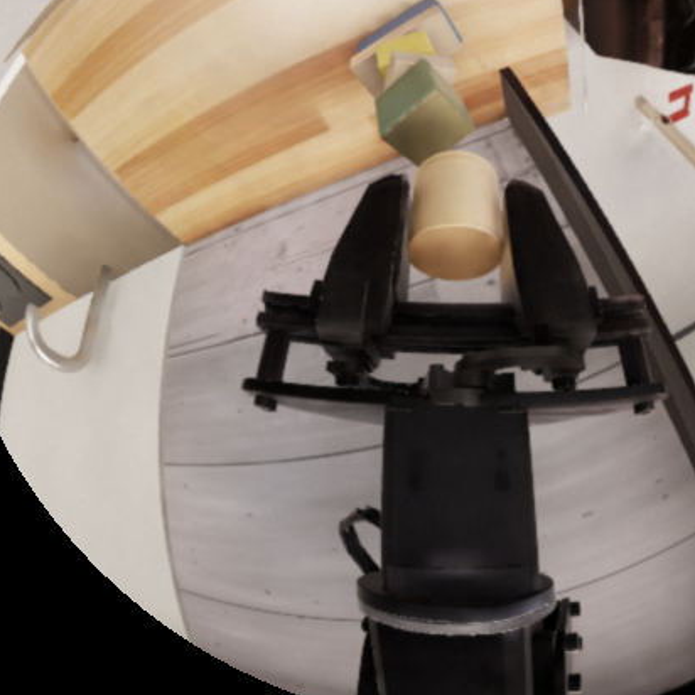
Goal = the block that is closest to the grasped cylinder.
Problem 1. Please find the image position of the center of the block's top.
(429, 133)
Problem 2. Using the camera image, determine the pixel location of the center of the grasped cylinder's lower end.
(456, 181)
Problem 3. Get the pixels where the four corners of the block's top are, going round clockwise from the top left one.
(378, 138), (437, 87), (477, 129), (423, 172)
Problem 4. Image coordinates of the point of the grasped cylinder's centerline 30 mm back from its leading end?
(455, 255)
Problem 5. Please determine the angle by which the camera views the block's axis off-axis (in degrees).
37°
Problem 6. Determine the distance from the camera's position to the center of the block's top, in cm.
15.0 cm
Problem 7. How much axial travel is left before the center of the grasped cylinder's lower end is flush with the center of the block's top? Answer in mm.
30.8 mm
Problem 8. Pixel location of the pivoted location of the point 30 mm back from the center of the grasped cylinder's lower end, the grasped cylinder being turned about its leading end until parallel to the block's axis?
(483, 251)
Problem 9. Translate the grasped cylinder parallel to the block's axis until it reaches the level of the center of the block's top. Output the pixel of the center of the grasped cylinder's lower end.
(437, 130)
